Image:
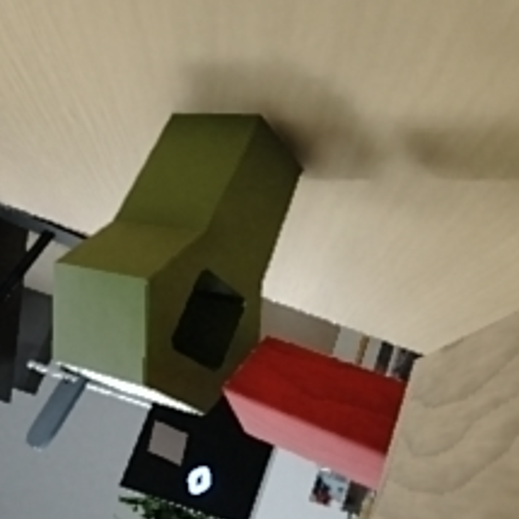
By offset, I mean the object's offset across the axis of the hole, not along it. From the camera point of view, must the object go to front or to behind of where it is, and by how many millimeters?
To front, 7 mm
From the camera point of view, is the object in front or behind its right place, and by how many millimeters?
Behind, 7 mm
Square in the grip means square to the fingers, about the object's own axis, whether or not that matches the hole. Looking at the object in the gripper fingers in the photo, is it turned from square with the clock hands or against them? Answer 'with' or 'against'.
with
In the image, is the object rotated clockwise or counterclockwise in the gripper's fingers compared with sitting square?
clockwise
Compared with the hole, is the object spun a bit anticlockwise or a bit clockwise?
clockwise
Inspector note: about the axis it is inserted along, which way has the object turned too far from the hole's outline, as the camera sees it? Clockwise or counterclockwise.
clockwise
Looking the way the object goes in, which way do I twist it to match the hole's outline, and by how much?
Counterclockwise, 22°
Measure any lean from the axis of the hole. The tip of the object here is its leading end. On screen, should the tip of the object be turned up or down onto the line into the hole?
down
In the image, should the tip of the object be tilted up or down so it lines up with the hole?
down
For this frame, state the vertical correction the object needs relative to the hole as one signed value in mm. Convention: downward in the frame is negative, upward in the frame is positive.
+12 mm
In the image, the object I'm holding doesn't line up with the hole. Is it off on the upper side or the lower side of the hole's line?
lower
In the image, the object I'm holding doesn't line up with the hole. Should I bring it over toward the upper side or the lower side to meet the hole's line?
upper
